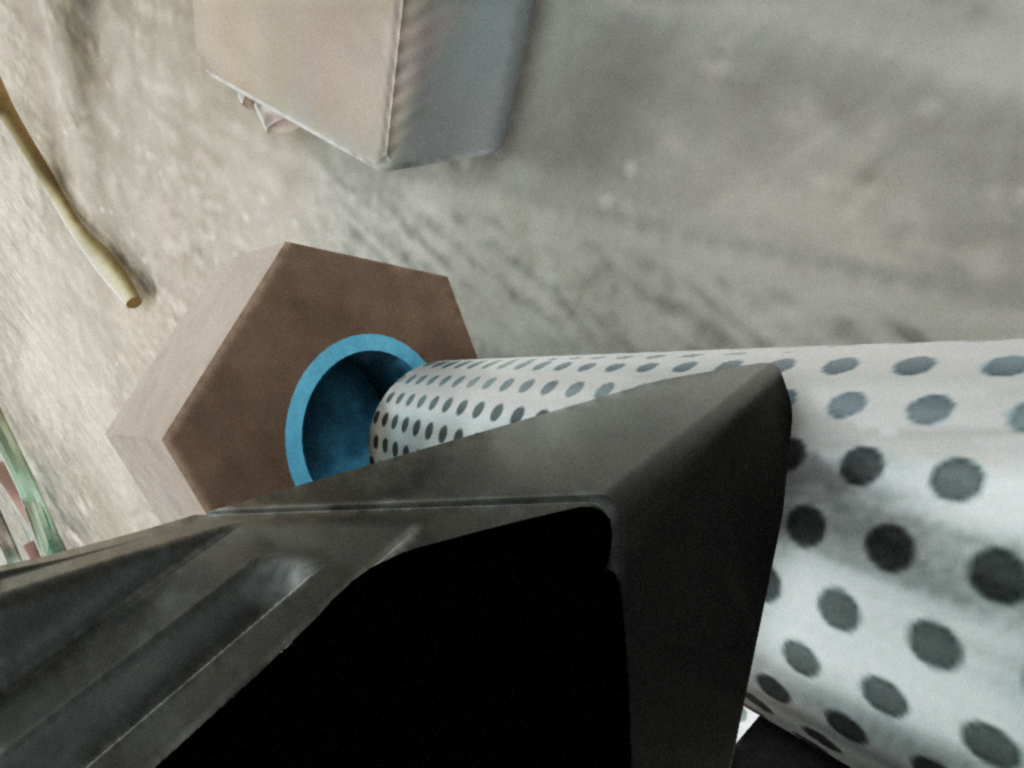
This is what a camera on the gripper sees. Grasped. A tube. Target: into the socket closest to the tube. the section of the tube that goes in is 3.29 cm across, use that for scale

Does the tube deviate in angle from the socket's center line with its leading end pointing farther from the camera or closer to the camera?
Farther
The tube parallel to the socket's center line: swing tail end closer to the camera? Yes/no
No
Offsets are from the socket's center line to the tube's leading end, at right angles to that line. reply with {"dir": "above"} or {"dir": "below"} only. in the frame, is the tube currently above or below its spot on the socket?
{"dir": "below"}
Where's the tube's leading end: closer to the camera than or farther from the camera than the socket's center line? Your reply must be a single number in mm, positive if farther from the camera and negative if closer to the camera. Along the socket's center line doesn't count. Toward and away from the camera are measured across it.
8
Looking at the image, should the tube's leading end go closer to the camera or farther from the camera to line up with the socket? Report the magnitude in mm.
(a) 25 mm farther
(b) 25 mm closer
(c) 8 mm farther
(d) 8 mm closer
d
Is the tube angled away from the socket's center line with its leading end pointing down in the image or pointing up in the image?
Up
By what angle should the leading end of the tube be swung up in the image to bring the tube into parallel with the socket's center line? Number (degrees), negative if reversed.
-4
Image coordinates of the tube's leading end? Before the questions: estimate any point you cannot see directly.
[448, 442]
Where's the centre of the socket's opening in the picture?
[375, 432]
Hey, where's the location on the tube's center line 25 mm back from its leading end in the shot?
[509, 457]
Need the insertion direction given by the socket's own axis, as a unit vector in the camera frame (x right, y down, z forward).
[-0.76, 0.01, 0.65]
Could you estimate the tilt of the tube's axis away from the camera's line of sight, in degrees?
25
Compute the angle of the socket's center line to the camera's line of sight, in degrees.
38
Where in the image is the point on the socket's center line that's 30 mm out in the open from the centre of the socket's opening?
[482, 438]
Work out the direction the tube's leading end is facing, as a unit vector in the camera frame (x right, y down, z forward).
[-0.49, -0.02, 0.87]
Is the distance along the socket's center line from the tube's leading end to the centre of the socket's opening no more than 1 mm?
No
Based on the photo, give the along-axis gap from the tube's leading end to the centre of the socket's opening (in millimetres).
14
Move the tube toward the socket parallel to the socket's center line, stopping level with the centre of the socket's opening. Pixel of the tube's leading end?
[403, 439]
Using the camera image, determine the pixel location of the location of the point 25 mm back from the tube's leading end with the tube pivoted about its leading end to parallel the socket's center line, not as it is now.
[548, 448]
